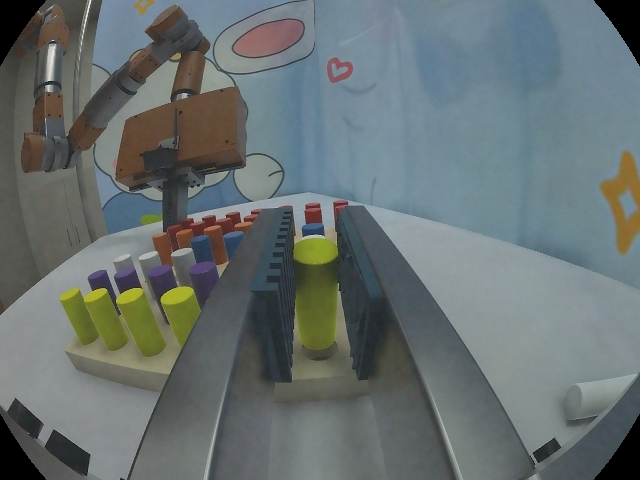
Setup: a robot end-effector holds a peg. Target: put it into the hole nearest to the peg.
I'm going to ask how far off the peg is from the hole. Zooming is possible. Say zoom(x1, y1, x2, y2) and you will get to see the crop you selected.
zoom(200, 180, 410, 390)
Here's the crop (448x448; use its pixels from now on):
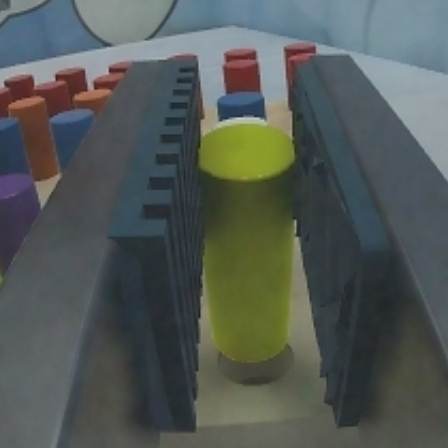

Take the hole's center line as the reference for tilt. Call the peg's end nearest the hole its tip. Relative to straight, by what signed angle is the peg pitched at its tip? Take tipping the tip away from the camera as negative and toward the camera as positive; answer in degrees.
-12°

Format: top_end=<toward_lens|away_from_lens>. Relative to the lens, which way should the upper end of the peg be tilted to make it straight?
top_end=away_from_lens

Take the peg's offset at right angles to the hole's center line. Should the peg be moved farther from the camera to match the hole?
No

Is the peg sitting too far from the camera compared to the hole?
Yes

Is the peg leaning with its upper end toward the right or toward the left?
Its upper end is leaning toward the right.
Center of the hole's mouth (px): (255, 358)
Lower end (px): (250, 332)
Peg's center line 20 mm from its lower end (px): (248, 255)
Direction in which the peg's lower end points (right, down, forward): [0.01, 0.86, 0.51]
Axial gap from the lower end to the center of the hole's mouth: 0.5 cm
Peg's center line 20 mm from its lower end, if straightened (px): (239, 240)
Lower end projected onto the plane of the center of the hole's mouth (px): (253, 353)
